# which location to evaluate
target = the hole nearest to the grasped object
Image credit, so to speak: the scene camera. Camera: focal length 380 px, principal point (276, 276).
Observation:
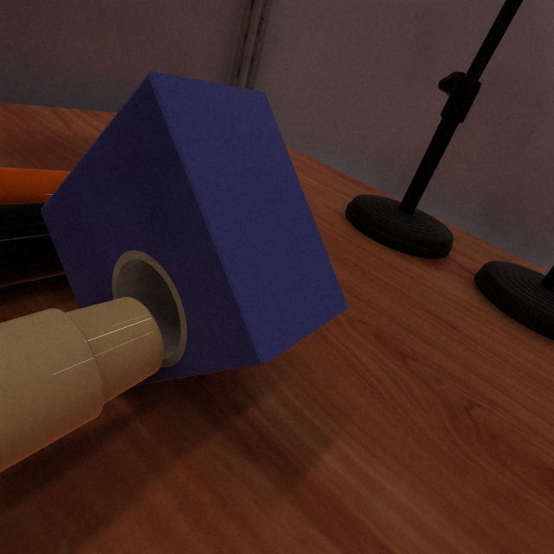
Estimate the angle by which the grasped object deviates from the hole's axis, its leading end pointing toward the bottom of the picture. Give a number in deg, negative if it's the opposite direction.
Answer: 0

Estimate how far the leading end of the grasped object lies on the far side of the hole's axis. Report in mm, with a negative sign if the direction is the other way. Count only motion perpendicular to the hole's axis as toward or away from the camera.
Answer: 3.7

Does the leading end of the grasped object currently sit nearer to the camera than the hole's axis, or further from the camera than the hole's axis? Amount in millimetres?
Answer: further, 3.7 mm

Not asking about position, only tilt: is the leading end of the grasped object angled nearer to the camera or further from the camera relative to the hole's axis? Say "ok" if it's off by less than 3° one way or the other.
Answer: ok

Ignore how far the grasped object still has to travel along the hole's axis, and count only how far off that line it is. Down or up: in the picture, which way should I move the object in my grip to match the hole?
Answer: up
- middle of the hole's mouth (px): (146, 310)
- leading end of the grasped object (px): (140, 334)
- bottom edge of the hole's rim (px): (165, 359)
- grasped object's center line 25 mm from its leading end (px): (55, 370)
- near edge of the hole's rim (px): (174, 298)
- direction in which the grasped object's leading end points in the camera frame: [0.60, -0.25, 0.76]
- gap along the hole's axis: 2.8 mm
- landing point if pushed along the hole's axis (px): (148, 331)
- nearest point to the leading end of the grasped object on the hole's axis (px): (138, 313)
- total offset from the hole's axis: 7.3 mm
